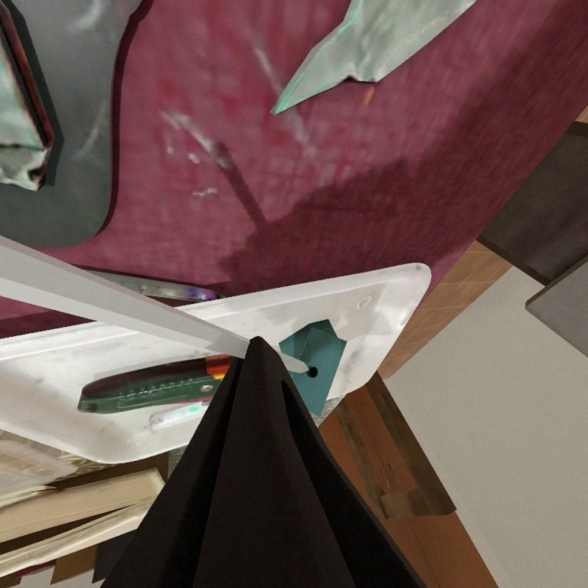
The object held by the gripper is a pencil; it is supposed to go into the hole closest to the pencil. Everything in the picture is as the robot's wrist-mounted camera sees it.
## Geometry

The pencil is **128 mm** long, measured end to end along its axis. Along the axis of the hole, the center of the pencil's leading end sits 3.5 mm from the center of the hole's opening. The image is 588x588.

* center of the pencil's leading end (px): (307, 369)
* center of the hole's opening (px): (311, 371)
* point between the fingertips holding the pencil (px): (257, 353)
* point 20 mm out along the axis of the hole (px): (309, 370)
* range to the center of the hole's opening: 14.1 cm
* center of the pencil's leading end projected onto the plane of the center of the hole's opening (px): (308, 369)
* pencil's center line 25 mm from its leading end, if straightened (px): (303, 367)
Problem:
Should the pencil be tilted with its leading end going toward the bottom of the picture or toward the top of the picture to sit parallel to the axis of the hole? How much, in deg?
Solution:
up, 4°
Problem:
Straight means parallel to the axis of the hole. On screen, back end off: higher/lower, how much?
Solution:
Higher, 4°
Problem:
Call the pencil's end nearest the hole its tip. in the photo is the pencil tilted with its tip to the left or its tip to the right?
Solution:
right
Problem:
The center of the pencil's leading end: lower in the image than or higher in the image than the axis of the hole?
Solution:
higher
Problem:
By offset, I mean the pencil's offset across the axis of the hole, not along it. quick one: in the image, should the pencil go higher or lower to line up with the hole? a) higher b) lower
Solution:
b
